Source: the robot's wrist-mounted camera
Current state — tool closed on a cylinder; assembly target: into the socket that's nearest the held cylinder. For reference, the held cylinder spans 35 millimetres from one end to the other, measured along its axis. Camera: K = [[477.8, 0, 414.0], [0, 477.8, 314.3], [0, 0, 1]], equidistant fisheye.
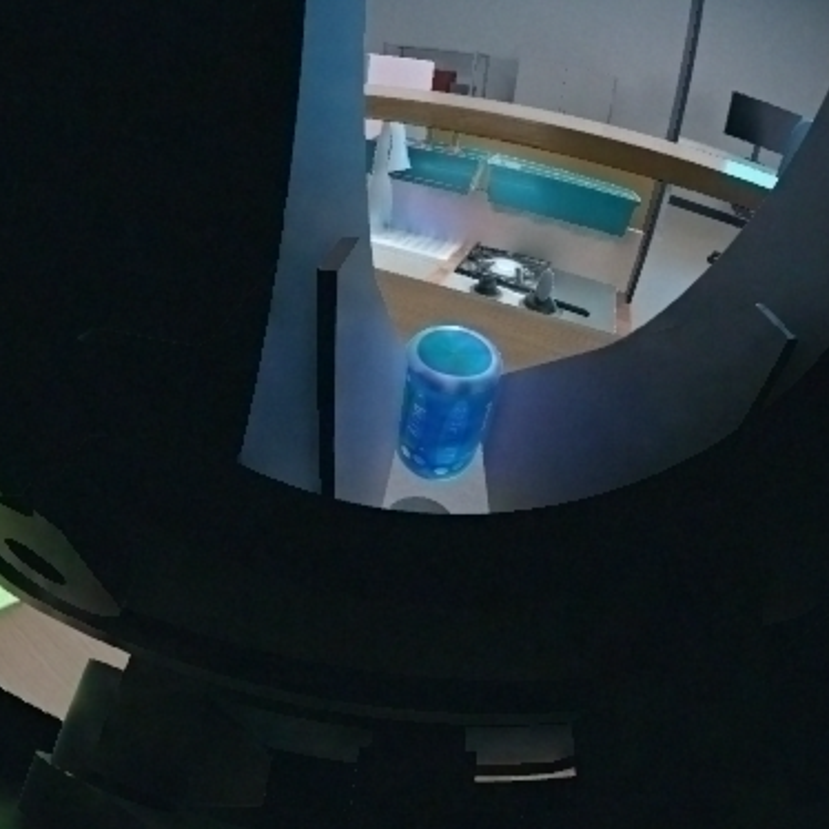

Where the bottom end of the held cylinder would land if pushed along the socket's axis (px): (419, 524)
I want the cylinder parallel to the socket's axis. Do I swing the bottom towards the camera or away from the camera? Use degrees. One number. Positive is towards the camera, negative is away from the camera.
7
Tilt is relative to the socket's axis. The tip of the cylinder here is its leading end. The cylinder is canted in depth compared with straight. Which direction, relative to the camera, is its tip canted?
Away from the camera
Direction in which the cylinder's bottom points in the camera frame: [-0.11, 0.80, 0.59]
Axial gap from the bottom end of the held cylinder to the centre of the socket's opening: 34.4 mm
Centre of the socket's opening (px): (419, 525)
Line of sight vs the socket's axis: 36°
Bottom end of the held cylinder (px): (434, 450)
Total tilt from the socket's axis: 7°
